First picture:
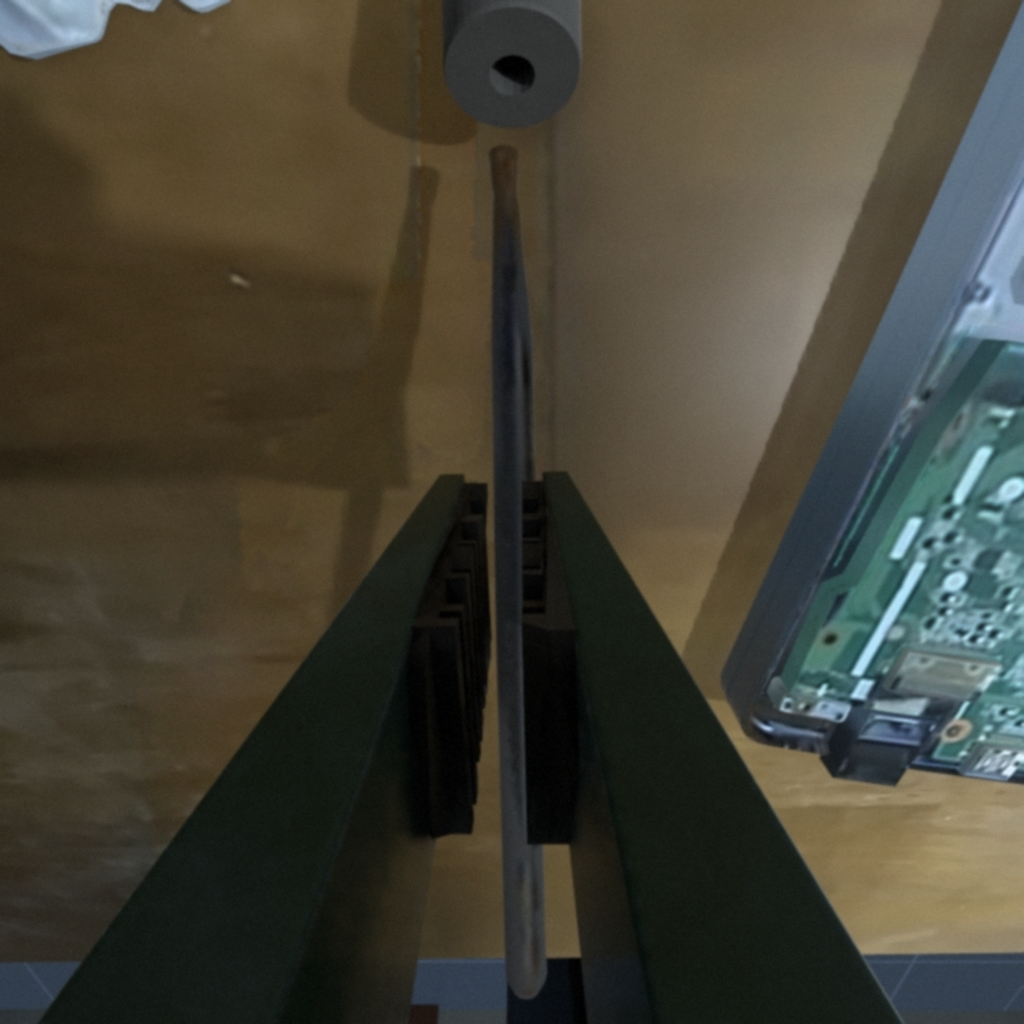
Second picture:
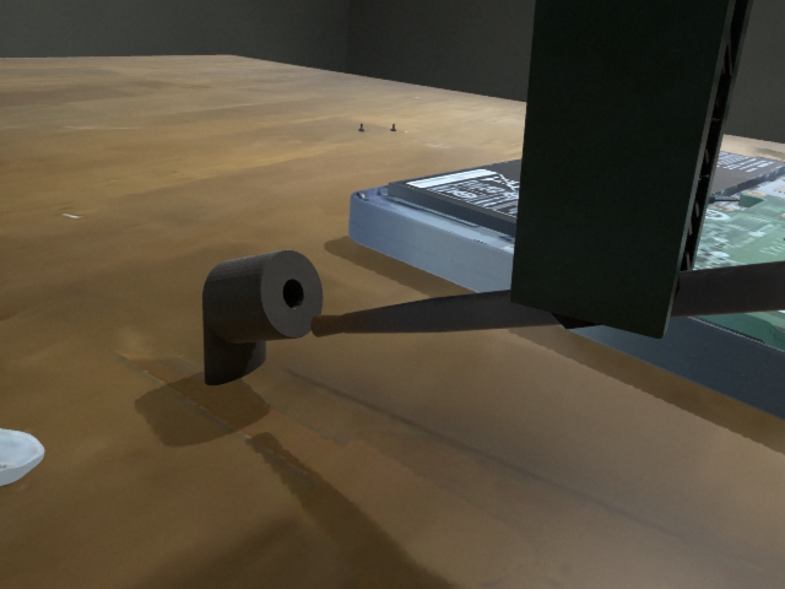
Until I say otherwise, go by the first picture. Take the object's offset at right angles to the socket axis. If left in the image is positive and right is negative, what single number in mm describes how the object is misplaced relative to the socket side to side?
+1.7 mm

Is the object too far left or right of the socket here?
left

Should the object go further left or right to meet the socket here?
right

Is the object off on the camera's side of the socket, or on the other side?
the other side

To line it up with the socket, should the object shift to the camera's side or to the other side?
the camera's side

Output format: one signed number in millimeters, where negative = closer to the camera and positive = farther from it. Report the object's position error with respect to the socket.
7.8
